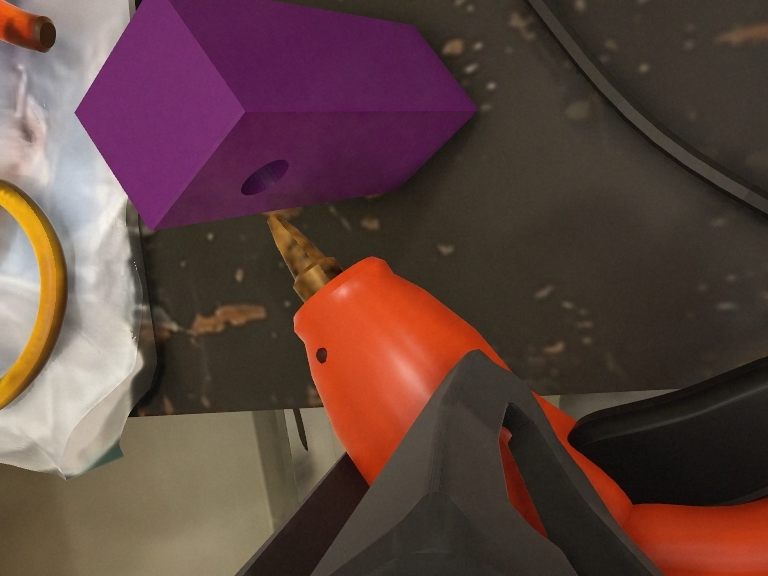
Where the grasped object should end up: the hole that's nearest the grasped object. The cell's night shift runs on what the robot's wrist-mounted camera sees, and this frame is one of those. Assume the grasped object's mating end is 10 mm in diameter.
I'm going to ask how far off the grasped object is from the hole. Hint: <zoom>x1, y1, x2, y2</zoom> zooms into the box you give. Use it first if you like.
<zoom>160, 140, 390, 370</zoom>
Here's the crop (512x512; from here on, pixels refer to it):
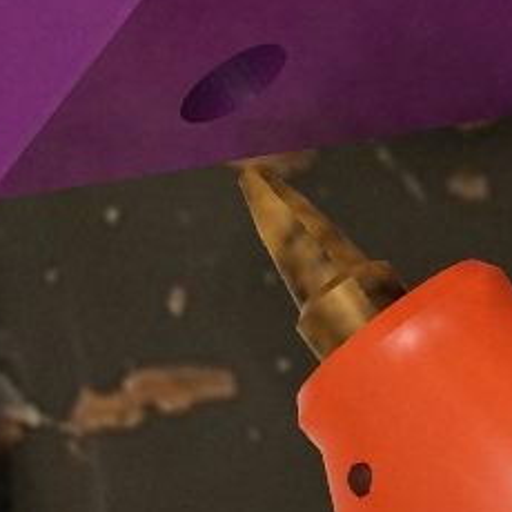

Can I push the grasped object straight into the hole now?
No. Tilt the grasped object's tail end 3° left and 3° toward the camera, pivoting on its leading end. Move the grasped object 3.3 mm right and 2.4 mm away from the camera. Then guide it straight in.
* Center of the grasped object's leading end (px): (249, 172)
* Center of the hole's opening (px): (234, 84)
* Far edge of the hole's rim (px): (246, 103)
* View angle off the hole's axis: 68°
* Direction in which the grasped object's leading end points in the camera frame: [-0.60, -0.79, 0.12]
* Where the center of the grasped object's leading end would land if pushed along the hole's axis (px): (197, 96)
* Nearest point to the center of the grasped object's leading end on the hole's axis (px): (285, 158)
